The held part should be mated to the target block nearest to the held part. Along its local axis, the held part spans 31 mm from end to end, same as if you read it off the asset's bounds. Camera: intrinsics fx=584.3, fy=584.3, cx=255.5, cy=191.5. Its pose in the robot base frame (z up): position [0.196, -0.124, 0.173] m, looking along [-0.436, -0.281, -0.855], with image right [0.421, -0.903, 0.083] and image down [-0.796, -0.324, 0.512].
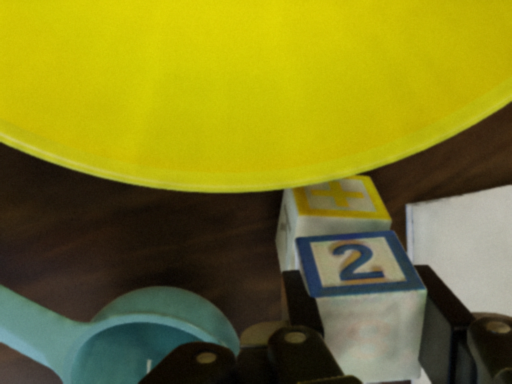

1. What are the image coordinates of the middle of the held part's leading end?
(344, 274)
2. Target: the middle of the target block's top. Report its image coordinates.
(337, 256)
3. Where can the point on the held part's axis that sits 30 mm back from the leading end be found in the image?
(366, 340)
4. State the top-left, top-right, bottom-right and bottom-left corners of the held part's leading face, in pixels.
(293, 236), (394, 227), (390, 310), (297, 318)
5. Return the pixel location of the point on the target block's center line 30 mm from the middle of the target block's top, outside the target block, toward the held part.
(359, 324)
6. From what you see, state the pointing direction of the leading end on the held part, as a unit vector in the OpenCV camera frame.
[-0.05, -0.44, 0.90]
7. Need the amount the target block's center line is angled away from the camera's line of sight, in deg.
39°
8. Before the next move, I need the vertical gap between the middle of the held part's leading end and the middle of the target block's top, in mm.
6.3 mm
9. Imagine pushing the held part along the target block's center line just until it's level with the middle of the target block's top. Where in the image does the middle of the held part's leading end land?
(339, 261)
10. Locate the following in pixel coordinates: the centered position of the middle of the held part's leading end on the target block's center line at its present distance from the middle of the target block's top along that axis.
(341, 269)
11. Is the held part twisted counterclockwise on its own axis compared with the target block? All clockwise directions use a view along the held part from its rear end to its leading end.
Yes
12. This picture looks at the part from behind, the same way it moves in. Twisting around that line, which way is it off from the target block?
Counterclockwise.
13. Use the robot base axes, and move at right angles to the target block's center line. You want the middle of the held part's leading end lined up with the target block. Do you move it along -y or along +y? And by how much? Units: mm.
+y, 1.8 mm
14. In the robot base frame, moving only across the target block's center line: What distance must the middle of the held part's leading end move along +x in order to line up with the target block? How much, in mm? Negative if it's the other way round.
1.4
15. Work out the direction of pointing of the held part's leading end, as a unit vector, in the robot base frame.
[-0.06, -0.06, -1.00]
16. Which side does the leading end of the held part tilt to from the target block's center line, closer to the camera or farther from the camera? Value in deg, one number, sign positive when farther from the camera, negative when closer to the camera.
5
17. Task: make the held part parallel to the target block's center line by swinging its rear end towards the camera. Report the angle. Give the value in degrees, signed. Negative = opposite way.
-5
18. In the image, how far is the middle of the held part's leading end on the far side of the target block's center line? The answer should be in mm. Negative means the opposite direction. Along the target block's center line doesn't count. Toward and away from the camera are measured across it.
2.3
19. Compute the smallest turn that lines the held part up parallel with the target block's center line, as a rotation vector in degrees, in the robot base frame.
[4, -4, 0]
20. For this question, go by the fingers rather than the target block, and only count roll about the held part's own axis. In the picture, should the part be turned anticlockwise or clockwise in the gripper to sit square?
clockwise
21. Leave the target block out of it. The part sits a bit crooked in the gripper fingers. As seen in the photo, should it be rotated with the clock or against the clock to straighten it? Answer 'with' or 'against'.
with
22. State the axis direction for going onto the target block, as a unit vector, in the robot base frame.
[0.00, 0.00, -1.00]
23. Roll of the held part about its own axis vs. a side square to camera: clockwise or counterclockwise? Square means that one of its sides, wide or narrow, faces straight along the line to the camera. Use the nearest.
Clockwise
